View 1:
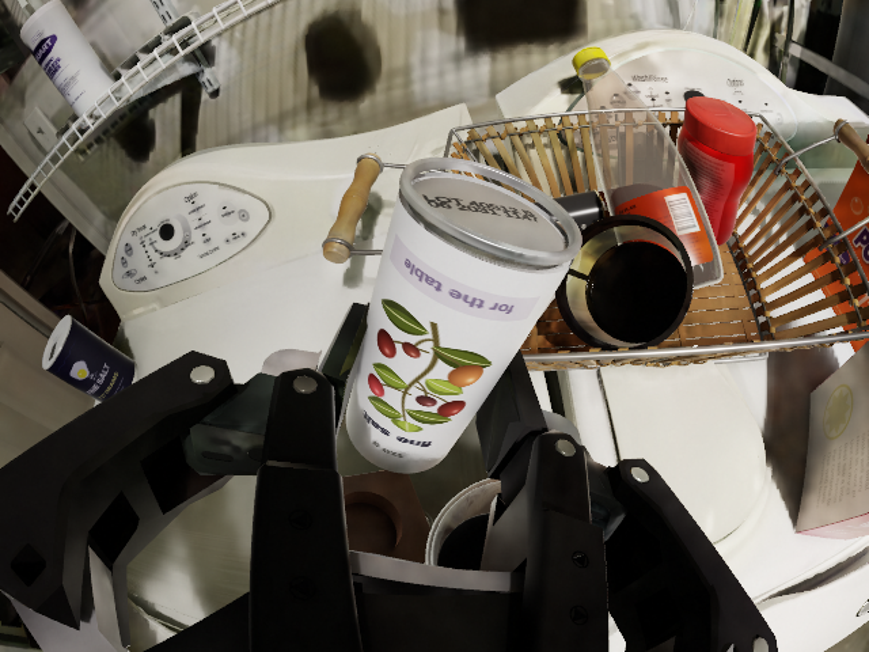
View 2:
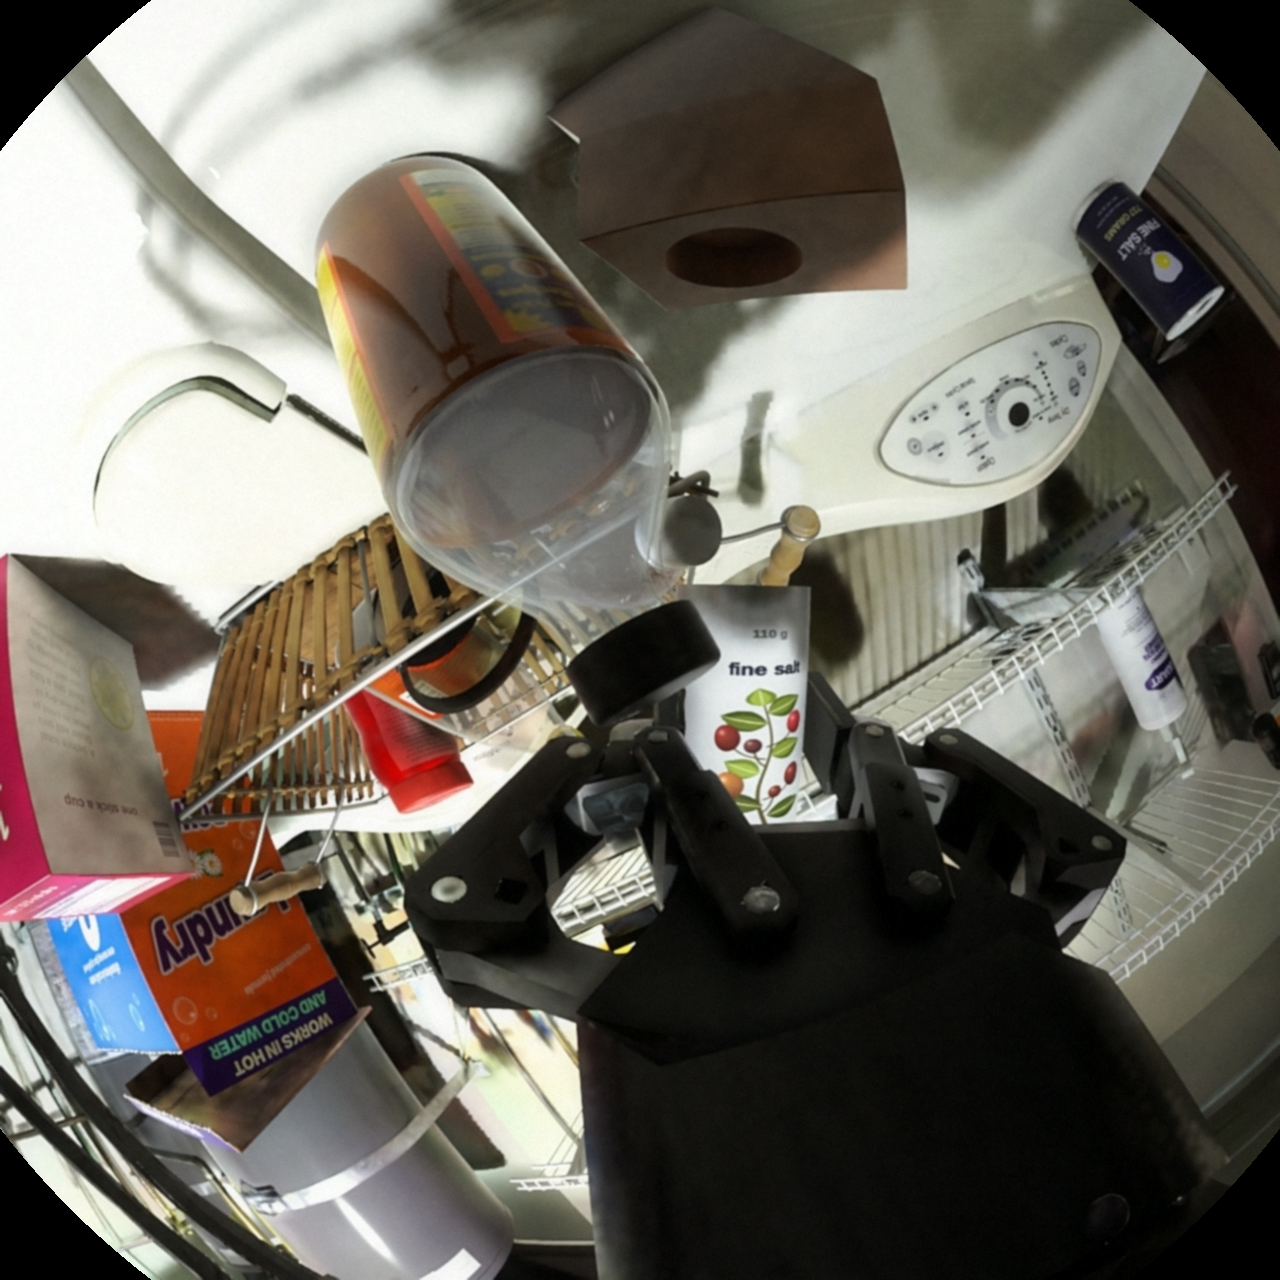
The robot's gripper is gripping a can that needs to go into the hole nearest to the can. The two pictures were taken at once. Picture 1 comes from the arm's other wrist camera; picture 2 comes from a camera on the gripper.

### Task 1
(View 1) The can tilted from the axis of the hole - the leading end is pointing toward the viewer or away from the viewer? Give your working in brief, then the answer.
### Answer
If it were straight, the can would be seen about 38° from end-on
It's seen about 33° from end-on
Its back end leans 38 - 33 = 5° toward the viewer, so its leading end points away from the viewer
Answer: away

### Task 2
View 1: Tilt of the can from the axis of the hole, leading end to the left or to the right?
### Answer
left

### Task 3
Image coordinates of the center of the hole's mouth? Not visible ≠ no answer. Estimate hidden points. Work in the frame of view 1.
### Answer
(365, 523)

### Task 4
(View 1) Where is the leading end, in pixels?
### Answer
(401, 422)

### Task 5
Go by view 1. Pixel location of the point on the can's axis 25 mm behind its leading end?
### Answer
(418, 382)

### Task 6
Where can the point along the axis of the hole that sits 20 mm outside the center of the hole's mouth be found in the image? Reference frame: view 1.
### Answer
(369, 511)

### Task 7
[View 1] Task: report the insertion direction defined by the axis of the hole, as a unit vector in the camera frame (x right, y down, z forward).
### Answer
[-0.26, 0.76, 0.60]

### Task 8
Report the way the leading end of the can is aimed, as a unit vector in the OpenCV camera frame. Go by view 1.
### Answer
[-0.28, 0.69, 0.66]

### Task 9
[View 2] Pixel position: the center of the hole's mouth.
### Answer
(733, 260)

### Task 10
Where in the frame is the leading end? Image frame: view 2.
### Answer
(743, 584)

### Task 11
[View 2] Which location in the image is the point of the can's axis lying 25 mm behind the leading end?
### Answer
(741, 667)

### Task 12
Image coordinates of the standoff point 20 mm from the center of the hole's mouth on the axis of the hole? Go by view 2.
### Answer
(737, 316)

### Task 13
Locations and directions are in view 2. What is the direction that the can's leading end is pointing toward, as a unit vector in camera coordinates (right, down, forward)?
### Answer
[0.01, -0.99, -0.10]

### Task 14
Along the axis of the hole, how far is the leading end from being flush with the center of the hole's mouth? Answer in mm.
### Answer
103.4 mm

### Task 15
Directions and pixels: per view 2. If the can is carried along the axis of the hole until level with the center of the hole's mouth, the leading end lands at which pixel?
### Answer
(732, 261)

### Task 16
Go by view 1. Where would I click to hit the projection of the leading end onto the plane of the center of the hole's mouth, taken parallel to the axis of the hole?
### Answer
(366, 523)

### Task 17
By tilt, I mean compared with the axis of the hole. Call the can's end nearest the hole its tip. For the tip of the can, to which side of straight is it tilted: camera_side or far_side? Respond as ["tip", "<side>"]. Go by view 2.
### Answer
["tip", "far_side"]

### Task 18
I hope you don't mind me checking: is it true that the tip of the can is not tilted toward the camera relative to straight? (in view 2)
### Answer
Yes

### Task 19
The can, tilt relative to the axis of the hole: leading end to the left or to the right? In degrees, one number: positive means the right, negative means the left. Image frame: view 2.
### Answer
+1
